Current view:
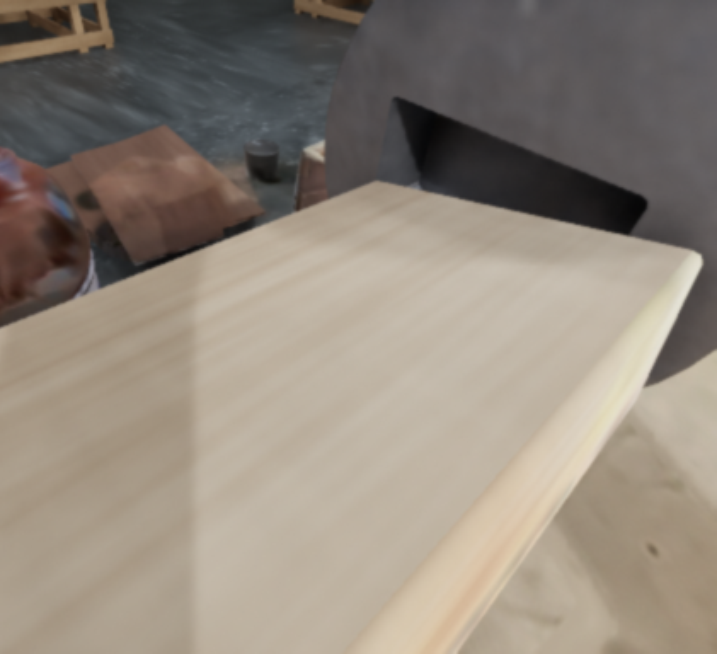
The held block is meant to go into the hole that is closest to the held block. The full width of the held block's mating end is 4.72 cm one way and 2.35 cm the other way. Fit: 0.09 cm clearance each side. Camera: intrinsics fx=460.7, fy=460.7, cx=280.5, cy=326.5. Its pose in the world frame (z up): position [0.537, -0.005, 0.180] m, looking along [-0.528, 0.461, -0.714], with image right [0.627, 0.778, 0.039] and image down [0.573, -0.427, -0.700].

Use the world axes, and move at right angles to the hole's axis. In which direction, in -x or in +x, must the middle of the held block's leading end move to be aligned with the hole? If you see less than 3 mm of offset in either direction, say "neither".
-x
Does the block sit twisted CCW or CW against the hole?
It sits twisted 13° CCW.
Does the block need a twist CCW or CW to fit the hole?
It needs a 13° twist CW.
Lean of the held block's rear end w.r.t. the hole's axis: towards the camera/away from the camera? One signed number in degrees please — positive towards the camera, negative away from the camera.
4
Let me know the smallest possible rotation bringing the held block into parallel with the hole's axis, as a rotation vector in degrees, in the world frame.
[3, 0, -2]
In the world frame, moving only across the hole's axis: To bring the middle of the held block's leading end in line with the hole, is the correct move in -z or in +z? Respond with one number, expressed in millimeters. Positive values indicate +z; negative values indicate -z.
1
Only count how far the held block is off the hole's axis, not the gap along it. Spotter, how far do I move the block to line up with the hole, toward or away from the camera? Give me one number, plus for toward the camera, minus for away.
-7 mm
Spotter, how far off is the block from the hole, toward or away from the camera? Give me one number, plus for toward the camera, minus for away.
+7 mm
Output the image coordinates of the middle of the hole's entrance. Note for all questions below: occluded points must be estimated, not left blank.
(475, 204)
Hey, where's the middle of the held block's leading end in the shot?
(490, 277)
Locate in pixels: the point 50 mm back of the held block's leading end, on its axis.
(241, 451)
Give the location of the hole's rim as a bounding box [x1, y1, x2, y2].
[370, 94, 652, 324]
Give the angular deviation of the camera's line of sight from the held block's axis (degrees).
35°
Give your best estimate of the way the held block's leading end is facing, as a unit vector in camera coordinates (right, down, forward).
[0.75, -0.42, 0.52]
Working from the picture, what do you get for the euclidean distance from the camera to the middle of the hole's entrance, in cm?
9.8 cm
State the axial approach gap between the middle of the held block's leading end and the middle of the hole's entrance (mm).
16 mm
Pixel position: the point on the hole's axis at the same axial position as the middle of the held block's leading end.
(423, 232)
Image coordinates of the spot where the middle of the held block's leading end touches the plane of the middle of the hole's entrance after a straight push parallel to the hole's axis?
(541, 243)
